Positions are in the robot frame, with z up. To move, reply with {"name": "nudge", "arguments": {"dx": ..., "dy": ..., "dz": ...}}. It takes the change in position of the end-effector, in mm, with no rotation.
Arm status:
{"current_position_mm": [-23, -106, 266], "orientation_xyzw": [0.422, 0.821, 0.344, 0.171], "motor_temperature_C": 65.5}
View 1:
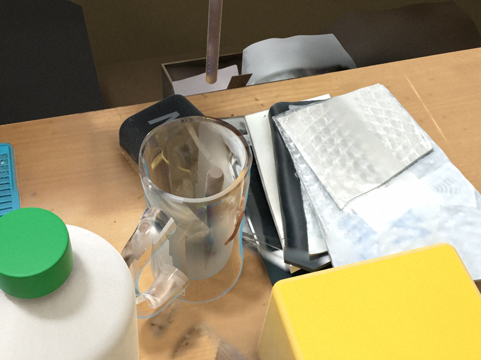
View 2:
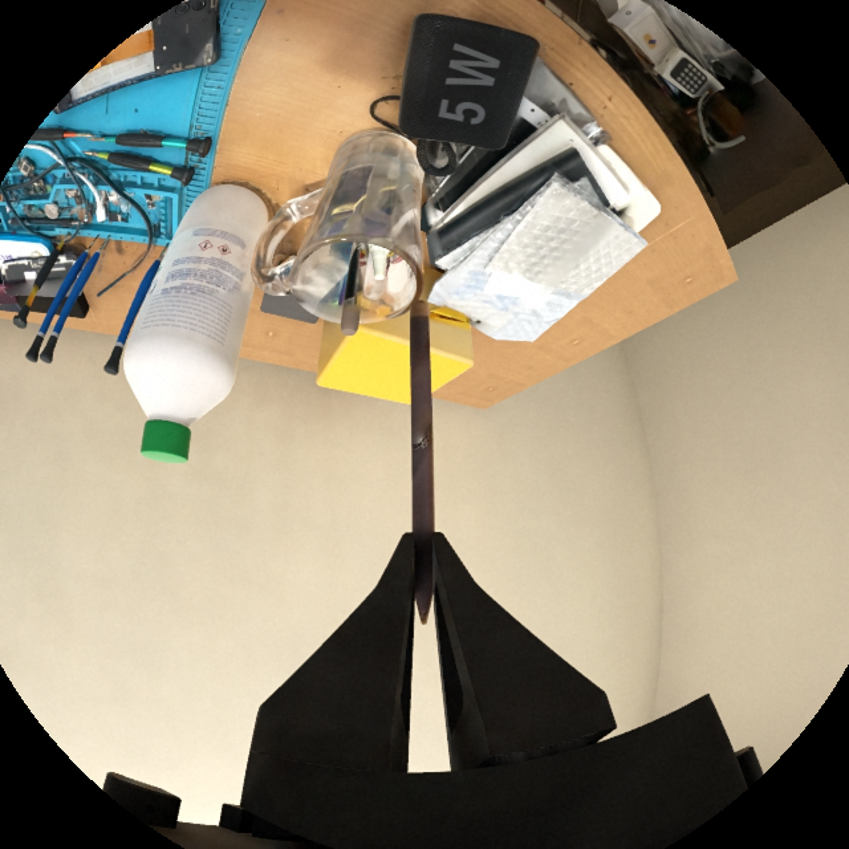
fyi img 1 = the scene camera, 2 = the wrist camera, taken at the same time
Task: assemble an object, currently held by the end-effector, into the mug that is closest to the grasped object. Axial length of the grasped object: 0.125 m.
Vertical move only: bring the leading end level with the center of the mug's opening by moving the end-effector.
{"name": "nudge", "arguments": {"dx": 0, "dy": 0, "dz": -29}}
